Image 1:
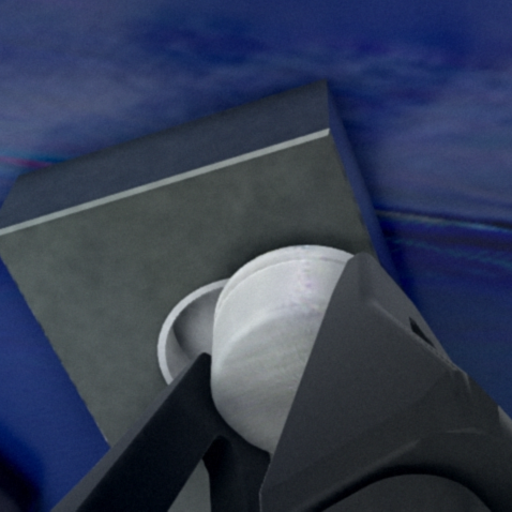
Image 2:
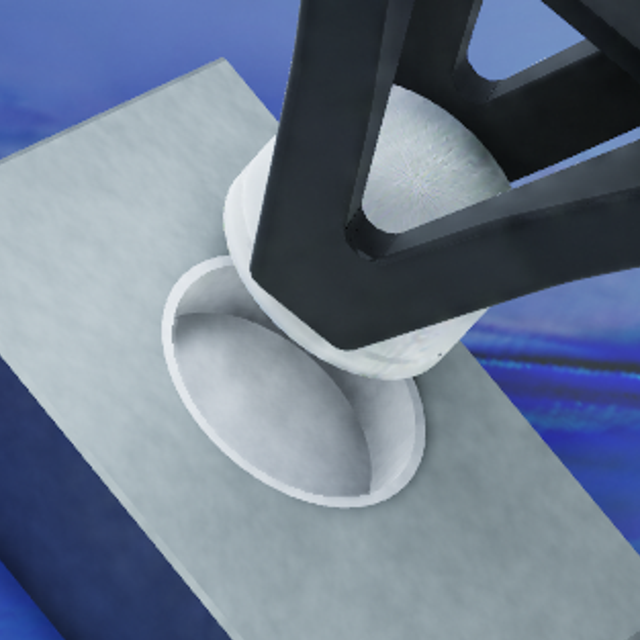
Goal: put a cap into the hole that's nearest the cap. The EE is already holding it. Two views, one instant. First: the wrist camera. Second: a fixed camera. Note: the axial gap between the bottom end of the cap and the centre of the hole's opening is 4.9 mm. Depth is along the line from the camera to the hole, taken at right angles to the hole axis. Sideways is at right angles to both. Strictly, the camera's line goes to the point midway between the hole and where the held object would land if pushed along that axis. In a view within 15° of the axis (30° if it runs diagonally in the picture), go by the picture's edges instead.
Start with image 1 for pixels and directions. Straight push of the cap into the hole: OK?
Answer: No. Shift the cap 9 mm left and 12 mm to the far side. Then guide it straight in.
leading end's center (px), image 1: x=305, y=321
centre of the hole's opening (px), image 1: x=253, y=355
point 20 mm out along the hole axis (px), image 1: x=247, y=439
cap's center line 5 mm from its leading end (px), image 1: x=307, y=341
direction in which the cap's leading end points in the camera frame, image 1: [-0.01, -0.43, 0.90]
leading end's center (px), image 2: x=339, y=267
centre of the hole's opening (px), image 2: x=295, y=379
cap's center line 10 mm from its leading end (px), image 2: x=387, y=215
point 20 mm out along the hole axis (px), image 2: x=388, y=276
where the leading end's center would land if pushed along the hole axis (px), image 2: x=317, y=291
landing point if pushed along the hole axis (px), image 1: x=305, y=303
